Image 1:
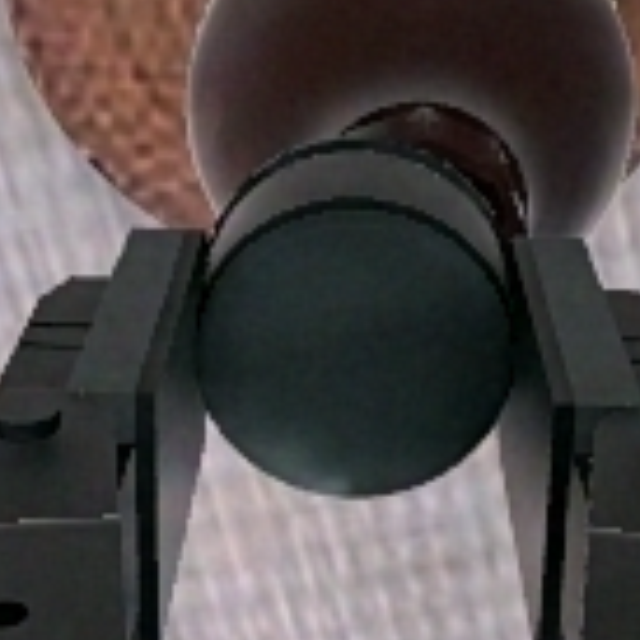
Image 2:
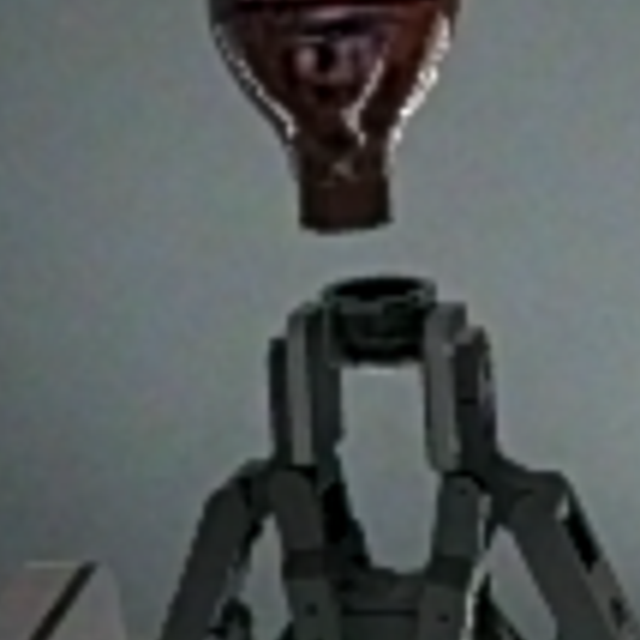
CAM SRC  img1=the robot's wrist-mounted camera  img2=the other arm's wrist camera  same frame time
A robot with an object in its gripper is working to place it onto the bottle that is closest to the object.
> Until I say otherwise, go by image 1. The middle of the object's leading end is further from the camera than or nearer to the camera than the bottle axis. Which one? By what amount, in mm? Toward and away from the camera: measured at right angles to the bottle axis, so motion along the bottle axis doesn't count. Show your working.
Image 1: leading end at (356, 281), bottle at (420, 245)
Image 2: leading end at (378, 288), bottle at (345, 224)
Let g be the gap along the axis, d the offset away from image 1's camera, and s the offset to the right in image 1
s ≈ -6.5 mm
In image 1 it looks 3.1 mm out along the axis: 0.35 g + 0.94 d + 0.05 s = 3.1
In image 2 it looks 16.4 mm out along the axis: 0.98 g + 0.18 d - 0.07 s = 16.4
Solving: g = 16.7 mm, d = -2.6 mm
So: Nearer, 2.6 mm

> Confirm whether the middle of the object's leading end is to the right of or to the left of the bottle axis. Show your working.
Leading end at (356, 281), bottle at (420, 245)
Gap along the axis ≈ 16.7 mm
Pushed straight on, it lands at (358, 223)
Its miss has a component of 61.5 px to the left
Scale that way ≈ 9.39 px/mm
Offset = 61.5 / 9.39 = 6.5 mm
So: Left

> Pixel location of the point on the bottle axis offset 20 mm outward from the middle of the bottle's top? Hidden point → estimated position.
(425, 318)

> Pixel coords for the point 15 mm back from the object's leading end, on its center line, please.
(354, 346)

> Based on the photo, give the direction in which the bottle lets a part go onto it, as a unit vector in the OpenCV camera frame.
[0.01, -0.30, 0.95]

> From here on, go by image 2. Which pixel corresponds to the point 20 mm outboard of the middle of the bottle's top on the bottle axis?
(350, 303)

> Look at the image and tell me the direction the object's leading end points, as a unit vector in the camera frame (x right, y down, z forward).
[-0.03, -0.97, -0.24]

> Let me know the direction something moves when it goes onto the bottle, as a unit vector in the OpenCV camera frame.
[-0.03, -0.97, -0.25]

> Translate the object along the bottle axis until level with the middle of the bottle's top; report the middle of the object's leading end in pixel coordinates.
(373, 222)
